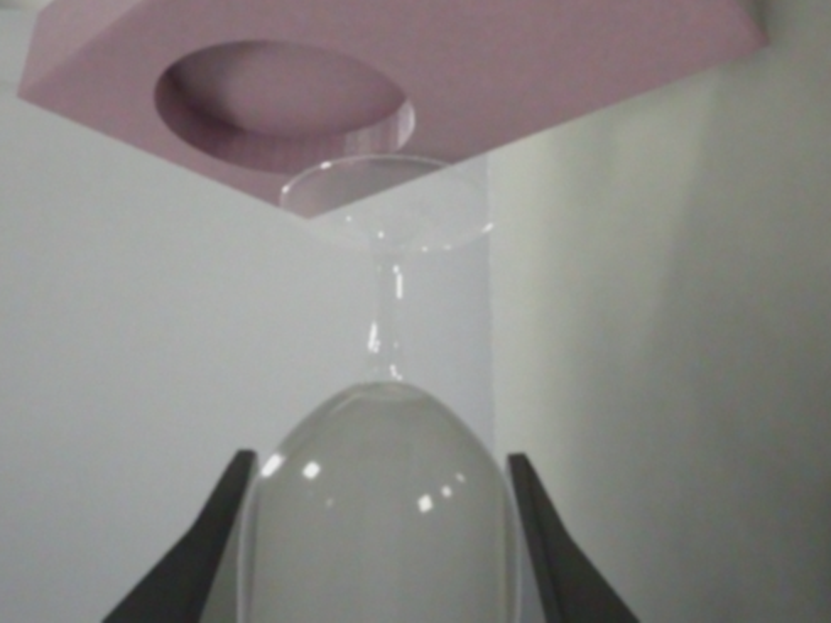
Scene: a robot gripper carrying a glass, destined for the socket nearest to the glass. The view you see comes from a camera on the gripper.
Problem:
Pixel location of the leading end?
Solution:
x=389, y=206
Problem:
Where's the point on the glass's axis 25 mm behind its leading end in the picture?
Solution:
x=387, y=298
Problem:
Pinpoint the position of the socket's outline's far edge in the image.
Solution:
x=289, y=175
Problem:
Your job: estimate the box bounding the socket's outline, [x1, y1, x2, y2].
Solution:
[153, 40, 412, 175]
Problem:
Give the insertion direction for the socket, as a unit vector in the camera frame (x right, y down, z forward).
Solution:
[0.02, -0.91, 0.41]
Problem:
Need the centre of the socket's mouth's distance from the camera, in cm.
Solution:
18.3 cm
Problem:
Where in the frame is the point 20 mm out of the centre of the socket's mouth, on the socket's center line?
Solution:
x=278, y=198
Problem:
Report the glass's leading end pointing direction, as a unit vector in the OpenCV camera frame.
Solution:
[0.01, -0.91, 0.42]
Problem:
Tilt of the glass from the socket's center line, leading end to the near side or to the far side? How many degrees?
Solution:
1° to the far side
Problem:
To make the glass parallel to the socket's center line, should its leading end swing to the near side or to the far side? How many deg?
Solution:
1° to the near side
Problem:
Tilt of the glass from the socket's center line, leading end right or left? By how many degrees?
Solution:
0°
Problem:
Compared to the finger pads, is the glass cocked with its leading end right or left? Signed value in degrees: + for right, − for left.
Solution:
-1
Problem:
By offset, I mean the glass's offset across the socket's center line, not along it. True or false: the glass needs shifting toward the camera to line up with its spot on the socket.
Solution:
True
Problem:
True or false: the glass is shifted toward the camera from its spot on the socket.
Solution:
False
